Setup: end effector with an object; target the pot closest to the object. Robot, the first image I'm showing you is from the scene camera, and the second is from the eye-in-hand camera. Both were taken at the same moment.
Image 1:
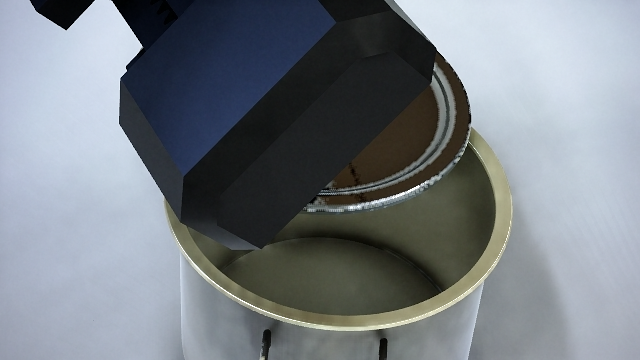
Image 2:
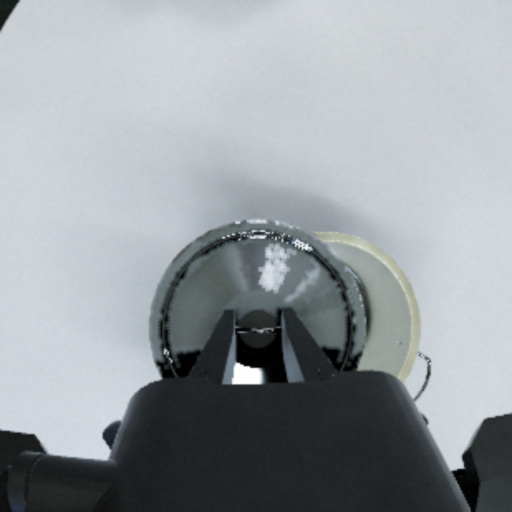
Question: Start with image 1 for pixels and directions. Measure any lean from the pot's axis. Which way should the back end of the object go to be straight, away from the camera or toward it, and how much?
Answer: Toward the camera, 4 degrees.

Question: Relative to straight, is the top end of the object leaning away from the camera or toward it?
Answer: It leans 4 degrees away from the camera.

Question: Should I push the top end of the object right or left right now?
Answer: Left

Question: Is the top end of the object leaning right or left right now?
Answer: Right

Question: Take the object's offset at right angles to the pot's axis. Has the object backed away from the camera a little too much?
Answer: Yes

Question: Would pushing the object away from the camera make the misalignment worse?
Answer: Yes
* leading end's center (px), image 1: [301, 98]
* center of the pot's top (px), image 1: [338, 190]
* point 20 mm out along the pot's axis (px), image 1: [343, 138]
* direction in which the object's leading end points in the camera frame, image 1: [-0.13, 0.74, 0.66]
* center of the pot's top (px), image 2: [327, 335]
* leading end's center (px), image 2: [257, 328]
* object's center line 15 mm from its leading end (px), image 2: [258, 330]
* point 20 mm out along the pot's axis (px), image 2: [338, 342]
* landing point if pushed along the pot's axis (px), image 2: [257, 327]
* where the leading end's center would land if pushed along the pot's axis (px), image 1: [300, 110]
